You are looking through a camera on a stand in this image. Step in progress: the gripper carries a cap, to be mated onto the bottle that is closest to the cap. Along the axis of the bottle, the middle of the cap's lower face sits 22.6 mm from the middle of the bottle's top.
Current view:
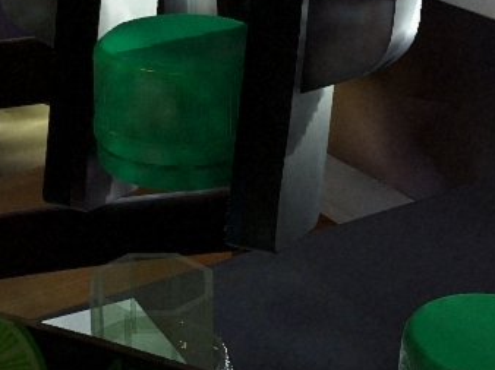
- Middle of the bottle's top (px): (151, 282)
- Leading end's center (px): (181, 154)
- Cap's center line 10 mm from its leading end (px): (180, 92)
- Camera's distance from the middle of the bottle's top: 19.9 cm
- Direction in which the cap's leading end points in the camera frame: [0.04, 0.91, 0.42]
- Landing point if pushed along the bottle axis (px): (182, 284)

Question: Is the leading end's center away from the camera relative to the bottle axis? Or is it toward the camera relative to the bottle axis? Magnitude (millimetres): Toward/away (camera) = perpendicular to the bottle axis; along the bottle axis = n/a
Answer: Toward, 1 mm

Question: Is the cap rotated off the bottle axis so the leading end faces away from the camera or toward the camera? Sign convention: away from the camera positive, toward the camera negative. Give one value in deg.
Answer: 1

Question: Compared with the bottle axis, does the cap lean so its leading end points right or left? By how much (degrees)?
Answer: 0°

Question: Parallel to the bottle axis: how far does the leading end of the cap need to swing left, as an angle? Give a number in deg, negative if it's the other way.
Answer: 0
